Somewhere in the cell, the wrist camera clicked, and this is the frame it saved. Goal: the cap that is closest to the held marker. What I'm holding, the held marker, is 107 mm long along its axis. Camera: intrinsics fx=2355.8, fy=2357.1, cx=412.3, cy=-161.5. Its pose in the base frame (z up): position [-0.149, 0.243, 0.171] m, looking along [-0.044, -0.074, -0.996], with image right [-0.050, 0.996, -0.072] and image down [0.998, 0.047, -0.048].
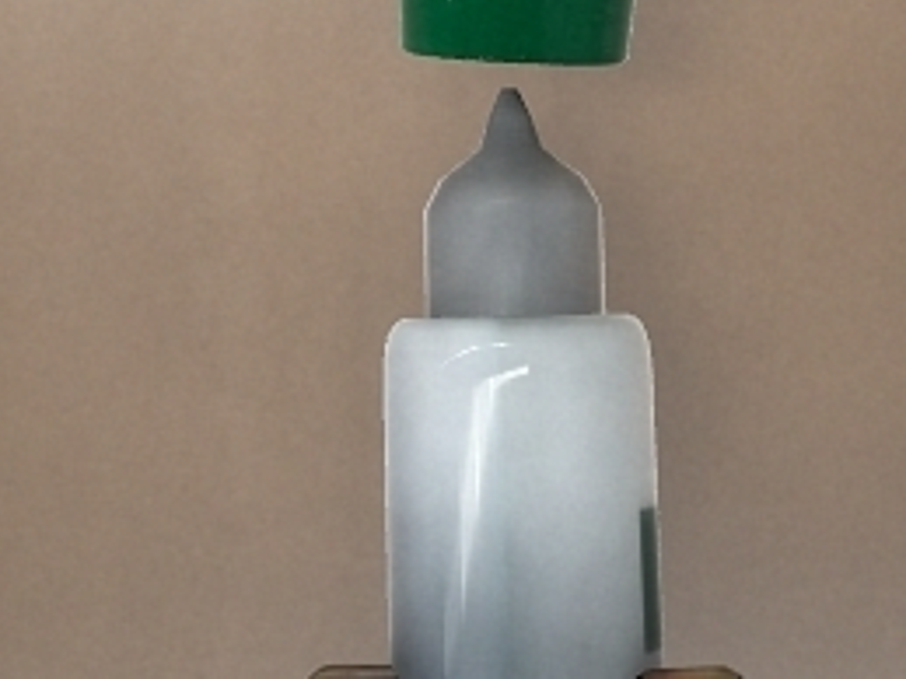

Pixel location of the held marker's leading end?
(508, 89)
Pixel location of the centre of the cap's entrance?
(513, 57)
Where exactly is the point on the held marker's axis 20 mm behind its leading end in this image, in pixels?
(518, 394)
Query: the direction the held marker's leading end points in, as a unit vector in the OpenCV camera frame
[-0.02, -0.98, 0.20]
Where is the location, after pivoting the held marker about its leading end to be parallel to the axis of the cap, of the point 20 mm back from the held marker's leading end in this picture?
(494, 388)
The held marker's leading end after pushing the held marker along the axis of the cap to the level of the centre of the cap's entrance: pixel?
(510, 54)
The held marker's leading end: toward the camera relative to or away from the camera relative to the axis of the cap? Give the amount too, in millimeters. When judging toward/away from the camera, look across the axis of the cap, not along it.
Hard to tell from this view: somewhere between 13 mm toward and 5 mm away. I'd look again from closer, or from another side.
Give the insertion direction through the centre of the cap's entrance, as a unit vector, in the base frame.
[-1.00, 0.00, 0.01]
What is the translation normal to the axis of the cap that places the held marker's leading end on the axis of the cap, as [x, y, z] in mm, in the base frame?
[0.0, 0.3, 2.6]
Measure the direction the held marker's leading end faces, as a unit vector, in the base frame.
[-0.99, -0.08, -0.15]
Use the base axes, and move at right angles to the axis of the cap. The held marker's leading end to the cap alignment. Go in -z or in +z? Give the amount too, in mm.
Unclear from this view: somewhere between 7 mm -z and 10 mm +z. I'd look again from closer, or from another side.
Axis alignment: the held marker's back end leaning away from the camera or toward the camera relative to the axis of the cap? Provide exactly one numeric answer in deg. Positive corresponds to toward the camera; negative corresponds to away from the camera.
9
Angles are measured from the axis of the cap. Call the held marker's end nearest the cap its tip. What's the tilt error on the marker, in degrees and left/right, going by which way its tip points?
5° left
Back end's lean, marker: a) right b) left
a
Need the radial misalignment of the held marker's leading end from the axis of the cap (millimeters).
3
